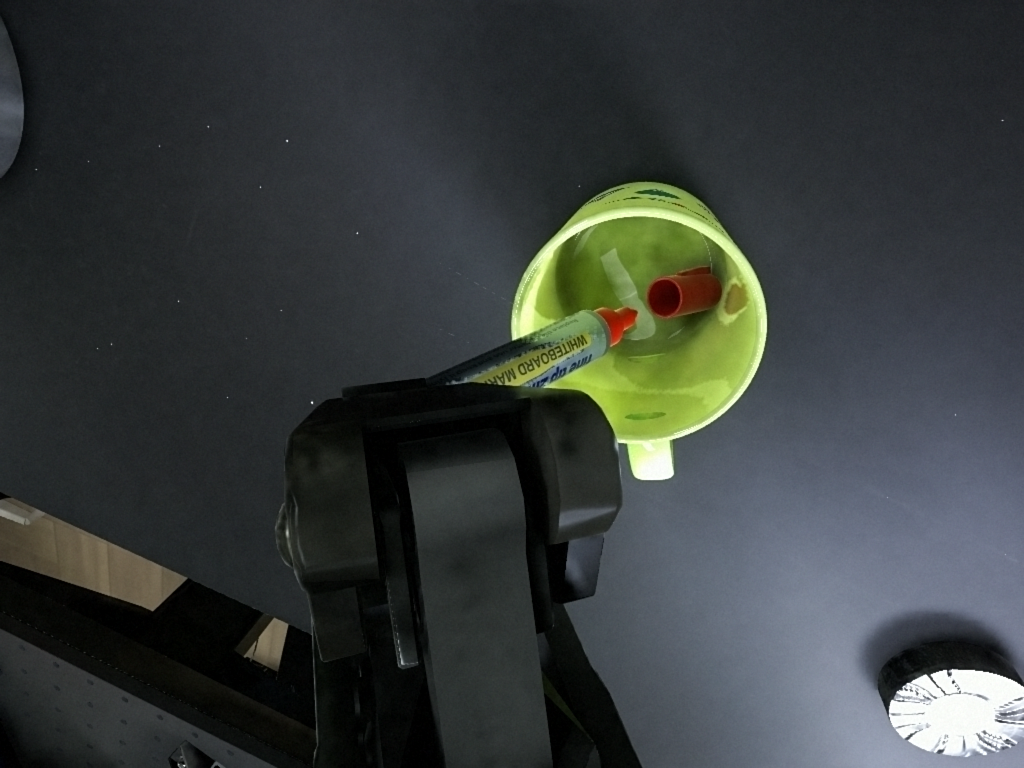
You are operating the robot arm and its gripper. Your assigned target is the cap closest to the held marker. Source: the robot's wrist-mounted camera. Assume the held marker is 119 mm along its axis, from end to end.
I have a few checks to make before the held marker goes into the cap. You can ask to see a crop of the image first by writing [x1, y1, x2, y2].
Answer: [530, 170, 750, 390]
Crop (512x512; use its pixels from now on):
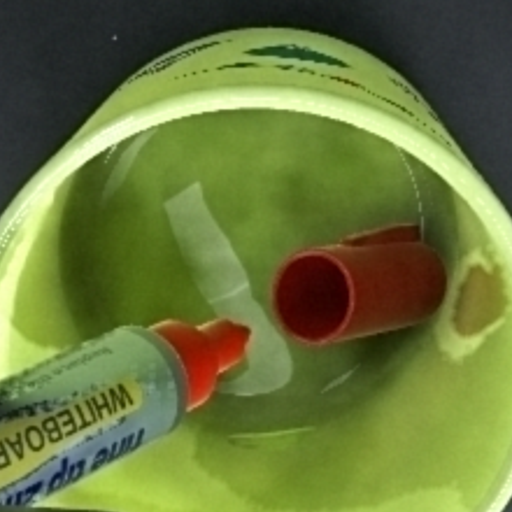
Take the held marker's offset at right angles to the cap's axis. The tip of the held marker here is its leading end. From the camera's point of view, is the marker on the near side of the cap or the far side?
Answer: The near side.
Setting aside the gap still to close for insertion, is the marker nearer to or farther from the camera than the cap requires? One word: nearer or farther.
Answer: nearer
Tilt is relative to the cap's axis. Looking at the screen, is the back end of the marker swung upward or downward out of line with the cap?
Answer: downward
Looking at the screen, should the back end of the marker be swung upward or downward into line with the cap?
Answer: upward
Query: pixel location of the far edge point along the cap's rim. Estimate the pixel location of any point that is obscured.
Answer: [277, 303]
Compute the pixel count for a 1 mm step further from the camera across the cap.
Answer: 4.7
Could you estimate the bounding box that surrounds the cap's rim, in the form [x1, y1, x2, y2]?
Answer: [277, 255, 348, 338]
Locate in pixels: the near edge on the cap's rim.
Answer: [348, 291]
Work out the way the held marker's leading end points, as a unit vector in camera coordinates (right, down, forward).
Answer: [0.72, -0.36, 0.59]
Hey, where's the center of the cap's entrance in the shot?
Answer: [312, 297]
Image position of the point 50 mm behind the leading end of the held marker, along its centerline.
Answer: [38, 431]
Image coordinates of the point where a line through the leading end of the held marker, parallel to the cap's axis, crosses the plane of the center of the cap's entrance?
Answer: [351, 312]
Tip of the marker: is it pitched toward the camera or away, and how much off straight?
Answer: Toward, 2°
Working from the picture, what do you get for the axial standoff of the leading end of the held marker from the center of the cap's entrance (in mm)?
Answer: 30.5 mm
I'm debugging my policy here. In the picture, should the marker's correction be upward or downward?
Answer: Upward
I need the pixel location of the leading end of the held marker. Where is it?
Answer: [248, 330]
